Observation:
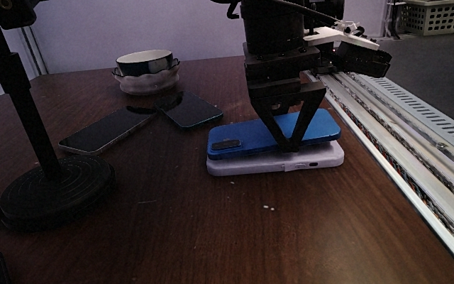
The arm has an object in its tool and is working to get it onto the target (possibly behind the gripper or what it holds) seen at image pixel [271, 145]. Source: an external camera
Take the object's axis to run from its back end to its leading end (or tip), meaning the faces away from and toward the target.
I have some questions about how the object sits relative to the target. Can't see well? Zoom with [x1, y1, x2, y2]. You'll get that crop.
[140, 20, 390, 270]
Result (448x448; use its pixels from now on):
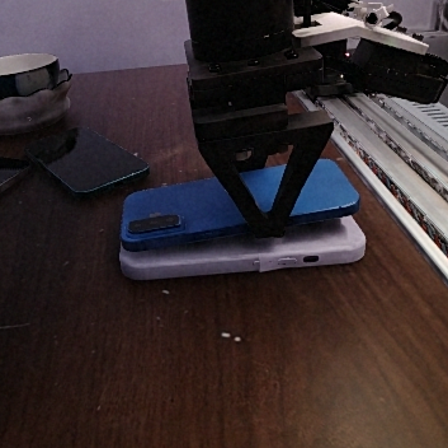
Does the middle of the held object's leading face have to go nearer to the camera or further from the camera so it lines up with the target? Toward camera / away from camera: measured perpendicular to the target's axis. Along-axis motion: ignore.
nearer
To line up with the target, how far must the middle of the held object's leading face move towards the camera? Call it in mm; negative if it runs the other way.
5.1
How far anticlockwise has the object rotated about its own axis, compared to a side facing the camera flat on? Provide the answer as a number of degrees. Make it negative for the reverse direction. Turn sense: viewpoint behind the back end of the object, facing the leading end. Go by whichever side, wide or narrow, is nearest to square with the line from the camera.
3
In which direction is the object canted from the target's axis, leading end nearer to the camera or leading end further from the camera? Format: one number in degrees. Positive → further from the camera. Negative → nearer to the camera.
1
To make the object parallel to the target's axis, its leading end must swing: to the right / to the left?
left
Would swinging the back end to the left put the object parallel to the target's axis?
no
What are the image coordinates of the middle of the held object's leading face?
(233, 207)
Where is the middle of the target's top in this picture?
(235, 225)
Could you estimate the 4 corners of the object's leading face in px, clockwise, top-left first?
(127, 202), (332, 165), (366, 214), (120, 255)
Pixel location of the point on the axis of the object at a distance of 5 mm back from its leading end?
(232, 200)
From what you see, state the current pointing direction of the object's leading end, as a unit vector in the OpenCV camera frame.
[0.20, 0.86, 0.47]
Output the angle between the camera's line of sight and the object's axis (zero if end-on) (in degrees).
61
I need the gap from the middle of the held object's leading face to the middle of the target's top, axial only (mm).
10.3
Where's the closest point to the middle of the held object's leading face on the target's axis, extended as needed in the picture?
(235, 211)
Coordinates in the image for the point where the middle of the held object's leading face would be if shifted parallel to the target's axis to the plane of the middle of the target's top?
(234, 221)
